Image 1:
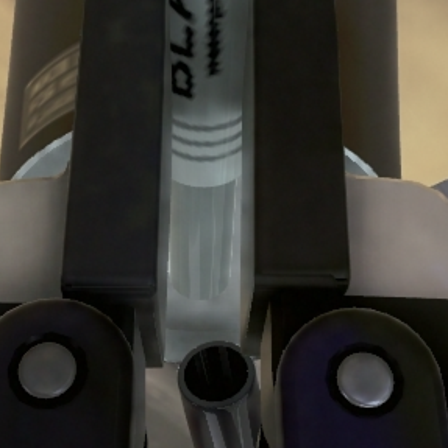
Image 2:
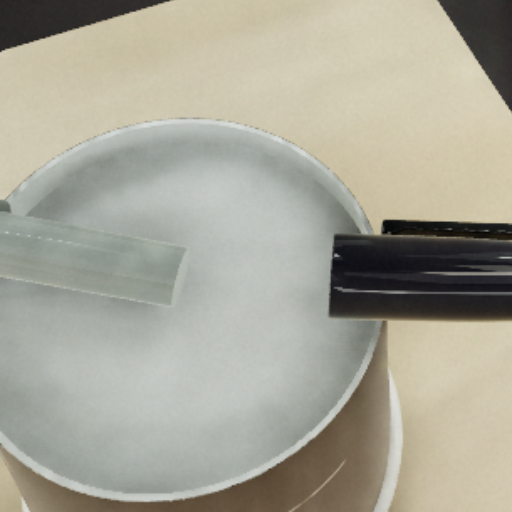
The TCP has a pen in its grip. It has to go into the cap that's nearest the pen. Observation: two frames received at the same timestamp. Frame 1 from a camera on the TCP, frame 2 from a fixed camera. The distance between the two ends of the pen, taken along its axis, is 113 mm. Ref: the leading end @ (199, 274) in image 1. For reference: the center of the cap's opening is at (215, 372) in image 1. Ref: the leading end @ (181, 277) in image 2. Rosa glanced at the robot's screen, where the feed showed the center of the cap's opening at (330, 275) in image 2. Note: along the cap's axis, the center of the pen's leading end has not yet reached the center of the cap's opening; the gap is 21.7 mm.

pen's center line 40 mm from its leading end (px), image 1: (204, 71)
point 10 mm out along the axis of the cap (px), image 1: (208, 336)
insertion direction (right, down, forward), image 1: [0.13, 0.71, 0.69]
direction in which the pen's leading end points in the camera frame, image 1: [-0.02, 0.68, 0.74]
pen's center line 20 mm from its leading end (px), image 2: (39, 250)
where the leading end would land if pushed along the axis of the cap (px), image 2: (330, 281)
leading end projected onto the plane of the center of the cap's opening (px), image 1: (217, 357)

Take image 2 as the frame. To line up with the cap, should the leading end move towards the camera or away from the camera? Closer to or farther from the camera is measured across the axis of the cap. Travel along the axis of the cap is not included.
towards

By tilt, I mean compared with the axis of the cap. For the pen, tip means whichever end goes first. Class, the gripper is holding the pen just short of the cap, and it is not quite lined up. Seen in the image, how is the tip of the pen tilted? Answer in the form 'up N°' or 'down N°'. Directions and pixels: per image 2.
down 9°

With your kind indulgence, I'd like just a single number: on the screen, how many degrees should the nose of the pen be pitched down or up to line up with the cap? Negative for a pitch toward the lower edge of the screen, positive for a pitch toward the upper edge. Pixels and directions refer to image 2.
+9°

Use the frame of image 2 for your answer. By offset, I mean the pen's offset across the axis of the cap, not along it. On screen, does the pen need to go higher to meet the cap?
Yes

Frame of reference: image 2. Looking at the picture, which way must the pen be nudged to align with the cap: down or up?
Up

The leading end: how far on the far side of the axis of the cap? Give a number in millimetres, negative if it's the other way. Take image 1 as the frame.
2.8

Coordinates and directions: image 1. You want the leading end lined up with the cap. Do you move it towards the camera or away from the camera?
towards
